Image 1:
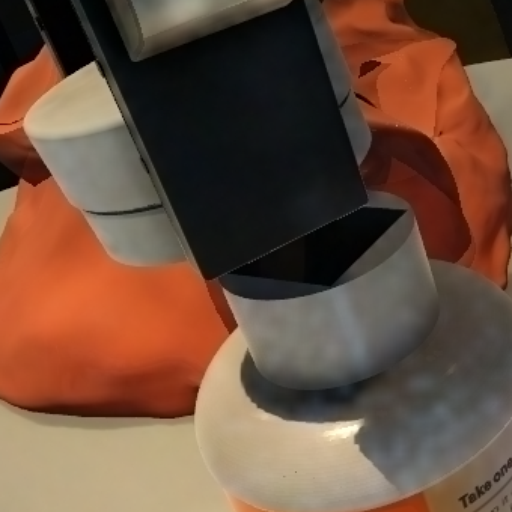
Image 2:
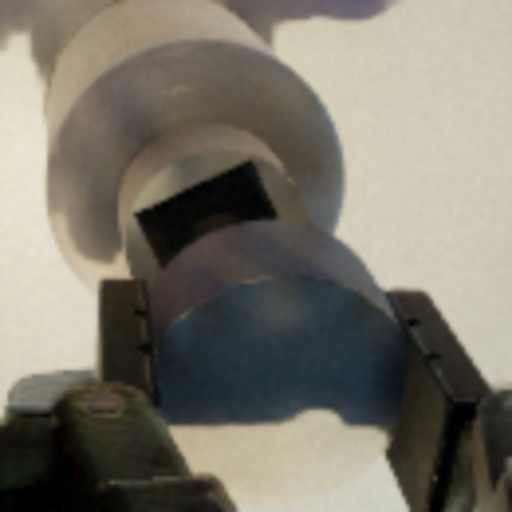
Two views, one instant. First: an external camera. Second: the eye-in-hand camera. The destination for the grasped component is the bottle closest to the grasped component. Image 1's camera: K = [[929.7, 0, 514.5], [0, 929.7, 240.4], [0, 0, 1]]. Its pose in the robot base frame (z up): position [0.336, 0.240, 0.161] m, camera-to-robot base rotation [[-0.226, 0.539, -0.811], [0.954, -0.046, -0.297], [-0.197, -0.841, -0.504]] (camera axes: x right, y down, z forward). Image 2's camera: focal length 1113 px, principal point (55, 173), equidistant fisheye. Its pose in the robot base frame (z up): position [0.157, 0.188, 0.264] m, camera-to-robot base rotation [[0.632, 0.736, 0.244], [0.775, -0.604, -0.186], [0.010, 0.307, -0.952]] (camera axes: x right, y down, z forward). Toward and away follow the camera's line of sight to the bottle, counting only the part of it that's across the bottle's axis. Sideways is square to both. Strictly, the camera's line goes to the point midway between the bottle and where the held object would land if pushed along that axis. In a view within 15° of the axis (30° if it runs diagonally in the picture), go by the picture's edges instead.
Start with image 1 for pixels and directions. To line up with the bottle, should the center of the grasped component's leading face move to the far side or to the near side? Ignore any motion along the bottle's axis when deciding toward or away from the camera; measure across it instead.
Far side
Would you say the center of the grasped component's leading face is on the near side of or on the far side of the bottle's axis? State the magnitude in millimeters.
7.3 mm to the near side
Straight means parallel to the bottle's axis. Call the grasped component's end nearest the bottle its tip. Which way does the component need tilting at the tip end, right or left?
Left
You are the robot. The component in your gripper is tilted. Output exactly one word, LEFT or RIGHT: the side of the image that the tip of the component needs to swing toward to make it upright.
LEFT
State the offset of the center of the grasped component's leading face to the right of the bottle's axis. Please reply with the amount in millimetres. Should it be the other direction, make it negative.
-7.2
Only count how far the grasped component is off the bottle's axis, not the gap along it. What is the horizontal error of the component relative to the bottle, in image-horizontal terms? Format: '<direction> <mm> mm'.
left 7.2 mm
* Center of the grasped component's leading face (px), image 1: (239, 182)
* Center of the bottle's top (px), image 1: (316, 240)
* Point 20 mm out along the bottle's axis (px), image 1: (273, 123)
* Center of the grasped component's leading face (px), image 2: (262, 331)
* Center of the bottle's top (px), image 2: (218, 240)
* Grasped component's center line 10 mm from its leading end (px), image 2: (270, 365)
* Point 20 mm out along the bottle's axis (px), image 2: (238, 289)
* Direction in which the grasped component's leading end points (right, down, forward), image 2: [0.04, -0.38, 0.92]
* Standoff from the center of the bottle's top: 16.0 mm
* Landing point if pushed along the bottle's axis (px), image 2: (245, 289)
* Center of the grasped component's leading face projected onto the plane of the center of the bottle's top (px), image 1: (277, 278)
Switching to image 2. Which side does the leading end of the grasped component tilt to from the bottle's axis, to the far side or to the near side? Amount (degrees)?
3° to the near side
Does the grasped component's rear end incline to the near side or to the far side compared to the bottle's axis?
Far side
